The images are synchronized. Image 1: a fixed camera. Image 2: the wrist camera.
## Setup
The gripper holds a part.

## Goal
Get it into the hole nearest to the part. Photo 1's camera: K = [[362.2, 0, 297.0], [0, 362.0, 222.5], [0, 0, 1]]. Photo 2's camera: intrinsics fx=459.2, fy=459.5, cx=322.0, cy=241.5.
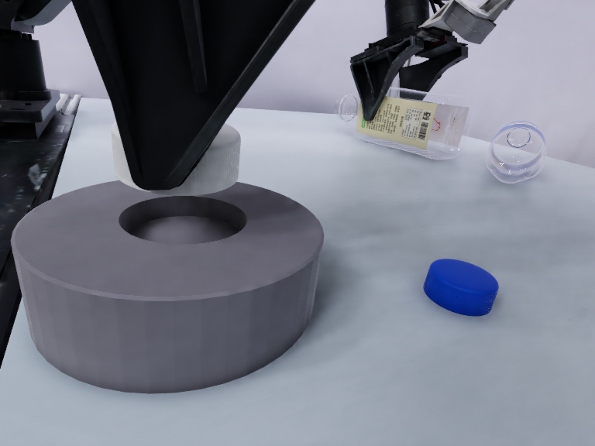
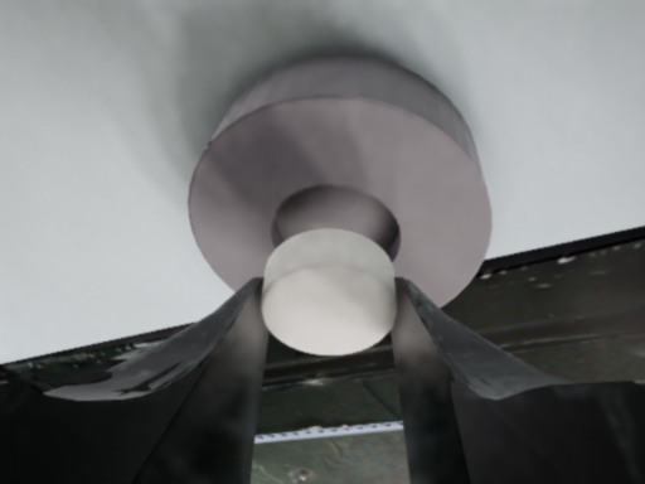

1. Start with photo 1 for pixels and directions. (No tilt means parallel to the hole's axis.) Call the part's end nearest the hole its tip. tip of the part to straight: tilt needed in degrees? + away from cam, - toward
-5.6°
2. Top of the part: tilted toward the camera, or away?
Toward
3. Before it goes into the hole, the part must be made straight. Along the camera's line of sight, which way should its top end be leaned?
Away from the camera
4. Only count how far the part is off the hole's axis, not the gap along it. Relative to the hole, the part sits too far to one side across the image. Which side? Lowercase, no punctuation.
left
